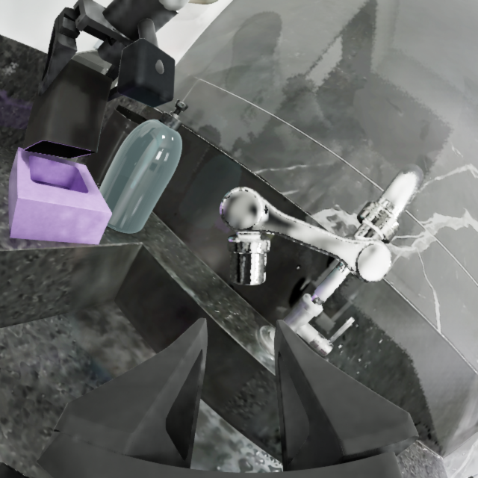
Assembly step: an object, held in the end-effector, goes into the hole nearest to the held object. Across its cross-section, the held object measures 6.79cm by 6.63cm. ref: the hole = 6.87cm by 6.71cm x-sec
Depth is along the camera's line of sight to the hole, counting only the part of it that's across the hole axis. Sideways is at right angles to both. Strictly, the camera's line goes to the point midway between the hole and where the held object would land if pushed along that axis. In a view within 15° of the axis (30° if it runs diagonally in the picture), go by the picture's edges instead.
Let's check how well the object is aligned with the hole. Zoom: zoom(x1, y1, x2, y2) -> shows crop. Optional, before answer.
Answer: zoom(0, 60, 160, 220)
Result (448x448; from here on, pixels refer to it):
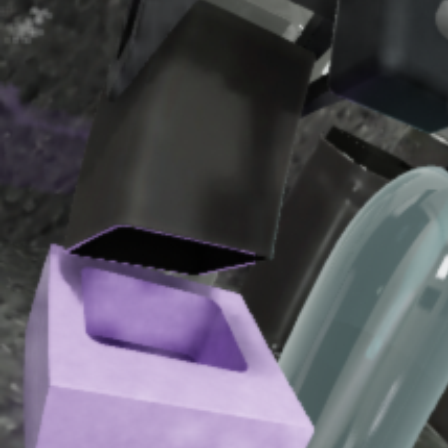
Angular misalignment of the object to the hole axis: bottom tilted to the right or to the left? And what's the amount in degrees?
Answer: Right, 15°
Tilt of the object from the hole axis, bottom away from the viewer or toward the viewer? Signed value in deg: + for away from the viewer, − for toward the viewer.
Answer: -29
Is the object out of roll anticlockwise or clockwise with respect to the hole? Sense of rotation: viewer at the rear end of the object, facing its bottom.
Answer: Anticlockwise
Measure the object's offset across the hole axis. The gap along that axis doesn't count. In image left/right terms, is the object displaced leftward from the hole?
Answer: Yes
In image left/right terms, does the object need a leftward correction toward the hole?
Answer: No
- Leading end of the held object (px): (163, 254)
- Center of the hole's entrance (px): (160, 317)
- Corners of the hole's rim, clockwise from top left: (80, 264), (217, 300), (252, 375), (86, 341)
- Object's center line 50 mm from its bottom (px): (189, 129)
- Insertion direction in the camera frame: [-0.58, 0.78, 0.26]
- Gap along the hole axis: 25.2 mm
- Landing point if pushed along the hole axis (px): (140, 313)
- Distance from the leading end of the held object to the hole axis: 9.3 mm
